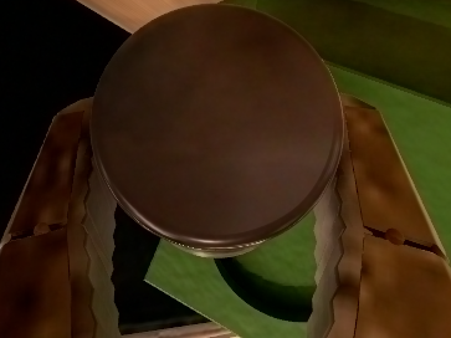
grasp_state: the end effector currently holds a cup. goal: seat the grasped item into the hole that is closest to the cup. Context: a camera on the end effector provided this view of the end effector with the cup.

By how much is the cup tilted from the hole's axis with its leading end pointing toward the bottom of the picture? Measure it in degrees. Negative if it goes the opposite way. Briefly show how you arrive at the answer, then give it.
Leading end at (213, 169)
50 mm back along its center line: (212, 153)
If it were straight, that would be at (185, 187)
The difference has a component of 34.6 px toward the top of the picture
At about 3.09 px/mm, that's 34.6 / 3.09 = 11.2 mm
Its rear end leans asin(11.2 / 50) = 13° that way, so its leading end points toward the bottom of the picture
Answer: +13
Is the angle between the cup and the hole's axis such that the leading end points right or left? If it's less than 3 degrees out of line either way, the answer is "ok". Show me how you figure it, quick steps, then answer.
Leading end at (213, 169)
50 mm back along its center line: (212, 153)
If it were straight, that would be at (185, 187)
The difference has a component of 26.4 px right
At about 2.99 px/mm, that's 26.4 / 2.99 = 8.8 mm
Its rear end leans asin(8.8 / 50) = 10° that way, so its leading end points left
Answer: Left
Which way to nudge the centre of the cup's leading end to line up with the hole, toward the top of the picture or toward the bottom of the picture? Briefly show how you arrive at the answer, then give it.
Leading end at (213, 169), hole at (288, 237)
Gap along the axis ≈ 14.7 mm
Pushed straight in, it lands at (218, 165)
Its miss has a component of 67.7 px toward the top of the picture
Scale that way ≈ 2.11 px/mm
Offset = 67.7 / 2.11 = 32.1 mm
Answer: Down
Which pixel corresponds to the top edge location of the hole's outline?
(287, 155)
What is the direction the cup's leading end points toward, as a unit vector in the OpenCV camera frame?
[0.09, 0.28, 0.95]
